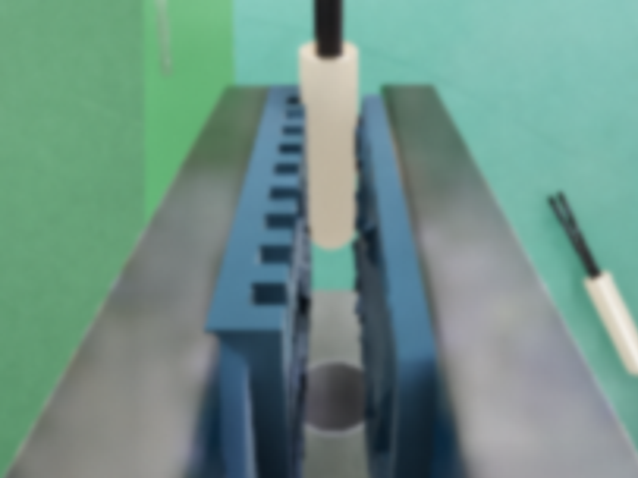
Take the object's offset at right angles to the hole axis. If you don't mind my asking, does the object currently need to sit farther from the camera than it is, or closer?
closer
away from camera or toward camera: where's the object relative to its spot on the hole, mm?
away from camera, 3 mm
